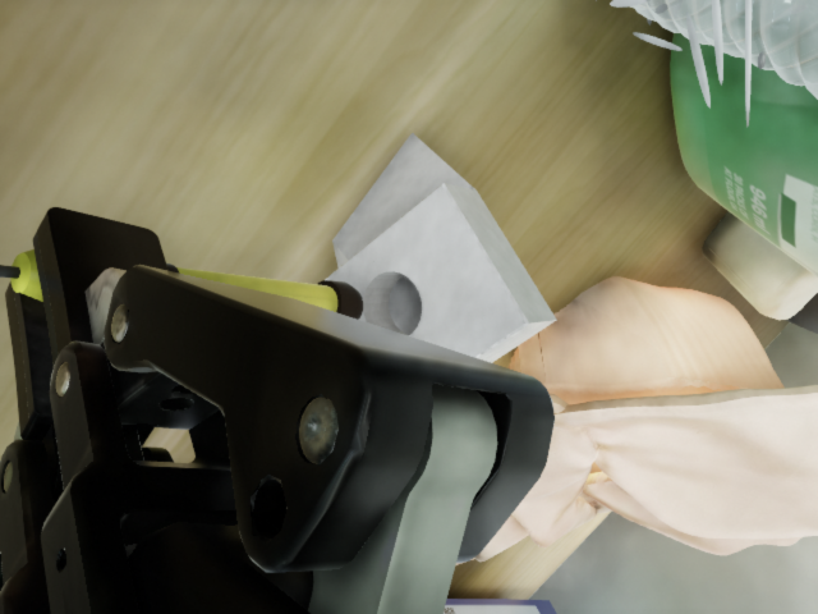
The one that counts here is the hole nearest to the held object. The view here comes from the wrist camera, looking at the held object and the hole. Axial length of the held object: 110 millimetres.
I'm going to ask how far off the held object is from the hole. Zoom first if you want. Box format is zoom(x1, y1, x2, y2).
zoom(210, 210, 440, 440)
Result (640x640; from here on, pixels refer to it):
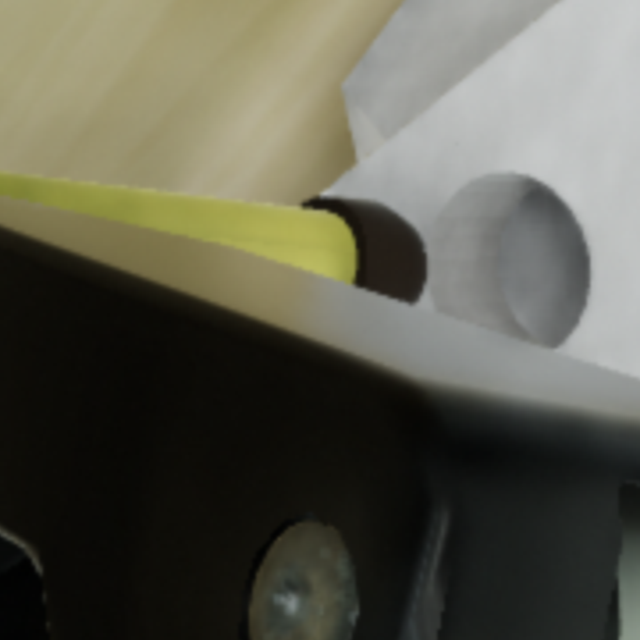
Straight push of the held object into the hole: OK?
Not yet. Swing the held object's rear end 8° toward the bottom of the picture and 8° to the near side, pivoting on its leading end. Move the held object 9.7 mm to the near side. Then push it straight in.
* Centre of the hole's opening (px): (507, 268)
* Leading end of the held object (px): (387, 267)
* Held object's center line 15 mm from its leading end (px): (276, 250)
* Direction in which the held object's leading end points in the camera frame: [0.60, 0.10, 0.79]
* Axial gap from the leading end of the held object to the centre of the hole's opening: 5.8 mm
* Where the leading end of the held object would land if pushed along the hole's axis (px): (421, 266)
